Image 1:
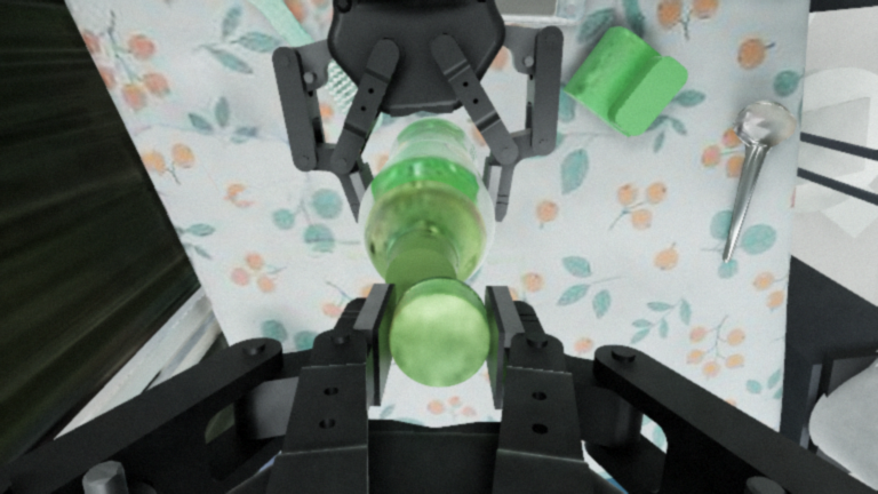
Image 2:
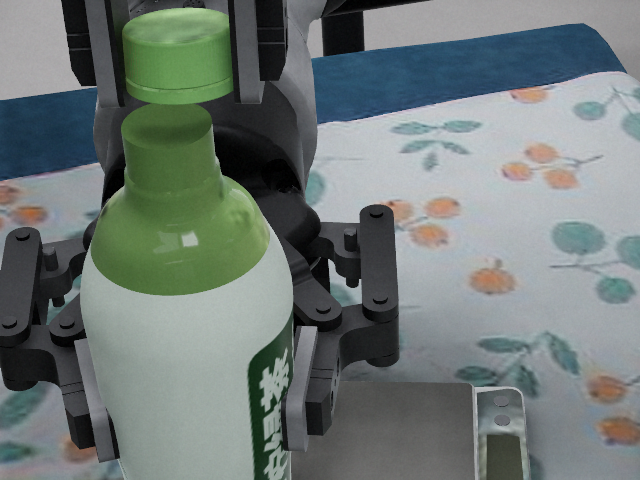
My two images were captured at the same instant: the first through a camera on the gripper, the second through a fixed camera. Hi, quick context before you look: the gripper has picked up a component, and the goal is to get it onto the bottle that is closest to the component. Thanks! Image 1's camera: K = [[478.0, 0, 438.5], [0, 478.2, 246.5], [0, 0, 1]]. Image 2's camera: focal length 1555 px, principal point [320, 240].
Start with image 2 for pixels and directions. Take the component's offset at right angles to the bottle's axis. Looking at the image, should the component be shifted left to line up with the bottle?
Yes

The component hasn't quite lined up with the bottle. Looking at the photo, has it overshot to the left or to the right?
It has overshot to the right.

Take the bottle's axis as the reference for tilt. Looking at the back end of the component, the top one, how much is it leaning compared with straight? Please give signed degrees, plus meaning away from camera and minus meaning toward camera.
+10°

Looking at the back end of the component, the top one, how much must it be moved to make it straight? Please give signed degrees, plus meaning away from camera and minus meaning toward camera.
-10°

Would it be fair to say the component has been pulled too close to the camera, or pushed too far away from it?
pulled

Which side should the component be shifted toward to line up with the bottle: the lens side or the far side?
the far side

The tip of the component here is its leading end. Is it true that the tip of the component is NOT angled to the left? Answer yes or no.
no
